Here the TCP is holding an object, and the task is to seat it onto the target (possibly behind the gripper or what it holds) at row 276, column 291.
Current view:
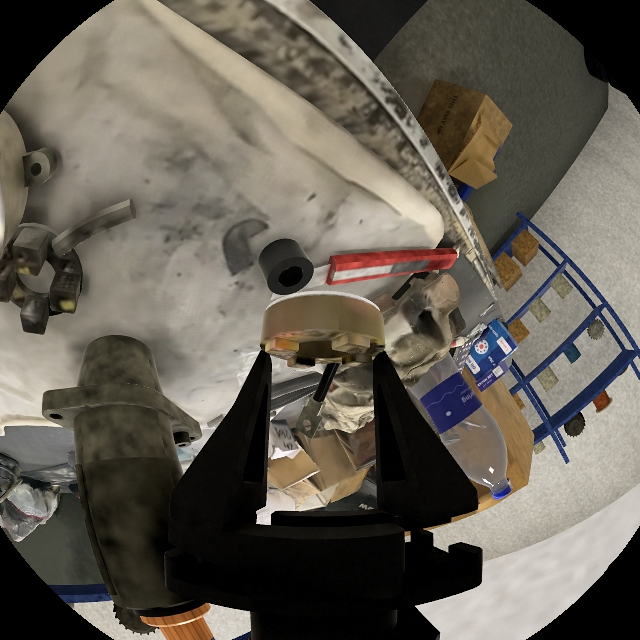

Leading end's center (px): [322, 318]
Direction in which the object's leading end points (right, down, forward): [0.01, -0.93, 0.38]
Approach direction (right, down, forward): [-0.42, -0.74, 0.52]
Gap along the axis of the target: 31.0 mm
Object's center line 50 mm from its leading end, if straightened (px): [379, 416]
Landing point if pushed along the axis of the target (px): [297, 274]
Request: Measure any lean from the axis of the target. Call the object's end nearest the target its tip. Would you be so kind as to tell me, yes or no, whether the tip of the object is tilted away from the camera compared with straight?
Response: No
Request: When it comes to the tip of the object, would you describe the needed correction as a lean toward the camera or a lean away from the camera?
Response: Away
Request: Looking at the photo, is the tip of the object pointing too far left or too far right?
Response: It's pointing too far right.
